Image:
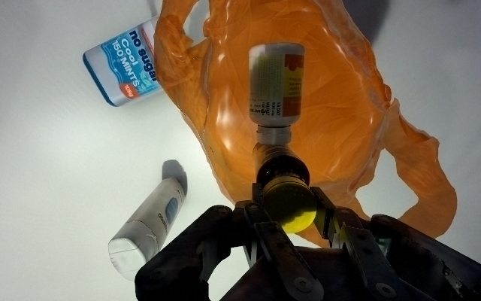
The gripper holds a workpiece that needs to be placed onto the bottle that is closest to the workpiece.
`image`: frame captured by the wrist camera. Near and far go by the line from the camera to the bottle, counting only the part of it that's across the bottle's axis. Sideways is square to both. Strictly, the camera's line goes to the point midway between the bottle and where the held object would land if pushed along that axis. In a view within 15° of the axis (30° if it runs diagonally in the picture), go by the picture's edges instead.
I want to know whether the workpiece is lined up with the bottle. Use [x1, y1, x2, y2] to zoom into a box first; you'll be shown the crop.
[240, 150, 340, 250]
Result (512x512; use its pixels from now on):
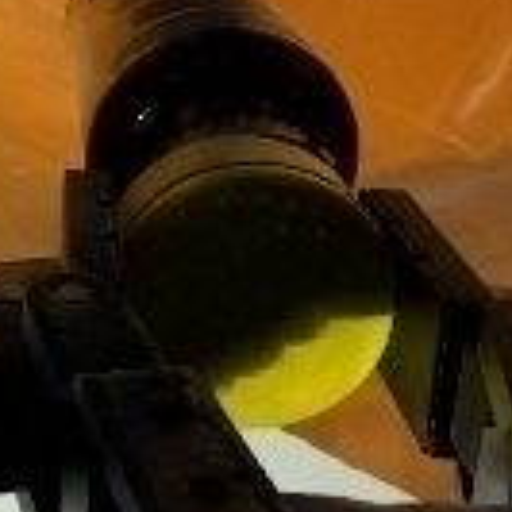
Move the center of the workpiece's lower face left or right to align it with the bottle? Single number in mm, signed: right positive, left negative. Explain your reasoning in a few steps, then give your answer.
Leading end at (234, 257), bottle at (252, 227)
Gap along the axis ≈ 9.4 mm
Pushed straight on, it lands at (222, 226)
Its miss has a component of 28.0 px left
Scale that way ≈ 6.3 px/mm
Offset = 28.0 / 6.3 = 4.4 mm
=> 4.4
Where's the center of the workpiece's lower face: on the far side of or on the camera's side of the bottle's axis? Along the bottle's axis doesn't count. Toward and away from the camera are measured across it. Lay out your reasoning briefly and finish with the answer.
Leading end at (234, 257), bottle at (252, 227)
Gap along the axis ≈ 9.4 mm
Pushed straight on, it lands at (222, 226)
Its miss has a component of 11.2 px towards the camera
Scale that way ≈ 5.52 px/mm
Offset = 11.2 / 5.52 = 2.0 mm
=> camera's side
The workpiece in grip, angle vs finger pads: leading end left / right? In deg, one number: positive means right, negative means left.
0
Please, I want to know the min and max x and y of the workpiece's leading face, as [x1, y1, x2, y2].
[103, 135, 367, 372]
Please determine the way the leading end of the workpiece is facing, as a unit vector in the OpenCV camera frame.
[0.03, -0.25, 0.97]
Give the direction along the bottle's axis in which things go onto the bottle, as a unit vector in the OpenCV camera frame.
[0.01, -0.30, 0.95]
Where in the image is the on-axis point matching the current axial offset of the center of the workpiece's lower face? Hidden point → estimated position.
(266, 258)
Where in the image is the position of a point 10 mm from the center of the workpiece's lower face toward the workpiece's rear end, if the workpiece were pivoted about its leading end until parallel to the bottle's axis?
(248, 295)
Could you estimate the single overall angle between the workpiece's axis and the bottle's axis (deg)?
3°
